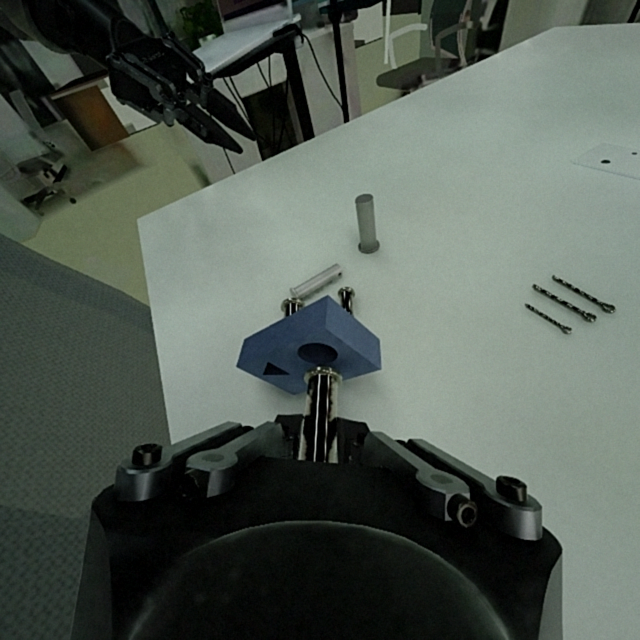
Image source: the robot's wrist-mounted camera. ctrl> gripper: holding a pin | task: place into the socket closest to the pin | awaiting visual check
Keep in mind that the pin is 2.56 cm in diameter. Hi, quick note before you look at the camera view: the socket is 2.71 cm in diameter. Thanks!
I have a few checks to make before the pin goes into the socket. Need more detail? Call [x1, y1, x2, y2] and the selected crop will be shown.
[240, 290, 450, 500]
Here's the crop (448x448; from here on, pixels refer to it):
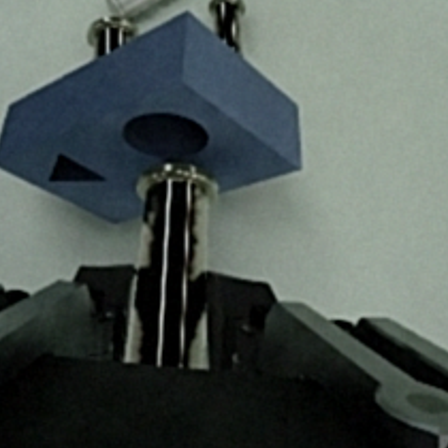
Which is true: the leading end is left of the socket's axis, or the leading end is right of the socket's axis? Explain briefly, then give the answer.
Leading end at (177, 183), socket at (165, 136)
Gap along the axis ≈ 9.2 mm
Pushed straight in, it lands at (179, 157)
Its miss has a component of 16.4 px right
Scale that way ≈ 3.11 px/mm
Offset = 16.4 / 3.11 = 5.3 mm
=> Right
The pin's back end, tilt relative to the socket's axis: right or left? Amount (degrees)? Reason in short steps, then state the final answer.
Leading end at (177, 183)
50 mm back along its center line: (166, 348)
If it were straight, that would be at (164, 353)
The difference has a component of 0.9 px right
At about 3.76 px/mm, that's 0.9 / 3.76 = 0.2 mm
Its back end leans asin(0.2 / 50) = 0° that way
=> 0°
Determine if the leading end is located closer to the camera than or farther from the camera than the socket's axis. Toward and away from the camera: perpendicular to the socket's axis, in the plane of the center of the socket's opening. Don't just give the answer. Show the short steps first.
Leading end at (177, 183), socket at (165, 136)
Gap along the axis ≈ 9.2 mm
Pushed straight in, it lands at (179, 157)
Its miss has a component of 19.8 px farther from the camera
Scale that way ≈ 1.54 px/mm
Offset = 19.8 / 1.54 = 12.9 mm
=> Farther
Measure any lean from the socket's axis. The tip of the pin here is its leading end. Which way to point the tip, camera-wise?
Toward the camera.
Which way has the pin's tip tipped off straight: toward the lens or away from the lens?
Away from the lens, by 5°.
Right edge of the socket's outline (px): (208, 140)
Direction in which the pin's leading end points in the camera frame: [0.07, -0.74, 0.67]
